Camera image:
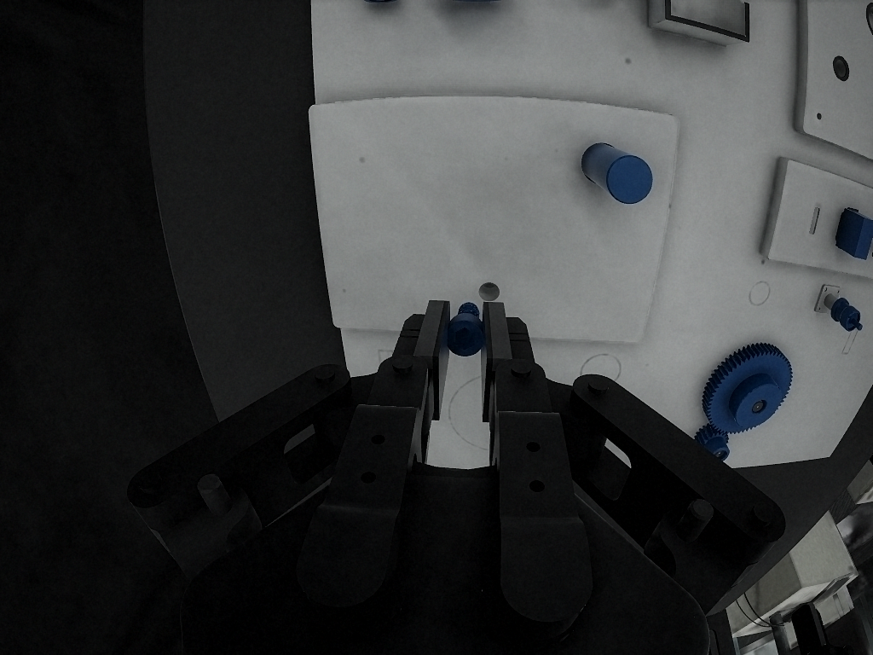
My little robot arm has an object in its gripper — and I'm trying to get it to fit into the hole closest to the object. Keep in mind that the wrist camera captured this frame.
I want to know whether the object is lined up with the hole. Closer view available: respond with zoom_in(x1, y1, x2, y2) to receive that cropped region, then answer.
zoom_in(400, 230, 540, 370)
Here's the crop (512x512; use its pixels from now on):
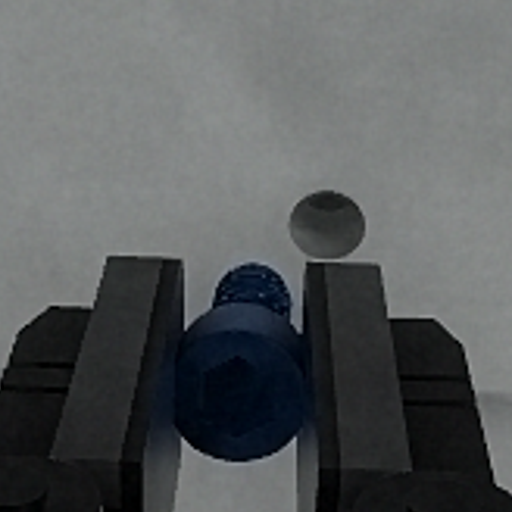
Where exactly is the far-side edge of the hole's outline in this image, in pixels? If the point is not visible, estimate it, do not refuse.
(323, 260)
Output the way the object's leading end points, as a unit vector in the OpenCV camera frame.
[0.12, -0.34, 0.93]
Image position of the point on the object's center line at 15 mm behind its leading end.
(245, 348)
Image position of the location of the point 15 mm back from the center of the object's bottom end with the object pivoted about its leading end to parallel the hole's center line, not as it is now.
(243, 373)
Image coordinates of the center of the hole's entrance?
(326, 226)
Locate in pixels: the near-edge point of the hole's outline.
(330, 192)
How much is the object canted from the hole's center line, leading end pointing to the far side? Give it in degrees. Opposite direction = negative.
+10
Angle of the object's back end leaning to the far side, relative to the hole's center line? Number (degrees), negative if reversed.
-10
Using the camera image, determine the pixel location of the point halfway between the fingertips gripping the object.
(239, 388)
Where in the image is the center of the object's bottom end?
(253, 300)
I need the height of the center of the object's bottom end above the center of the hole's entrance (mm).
24.4
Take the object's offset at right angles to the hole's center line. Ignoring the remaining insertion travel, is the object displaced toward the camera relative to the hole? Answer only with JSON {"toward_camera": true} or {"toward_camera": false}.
{"toward_camera": true}
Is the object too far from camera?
No
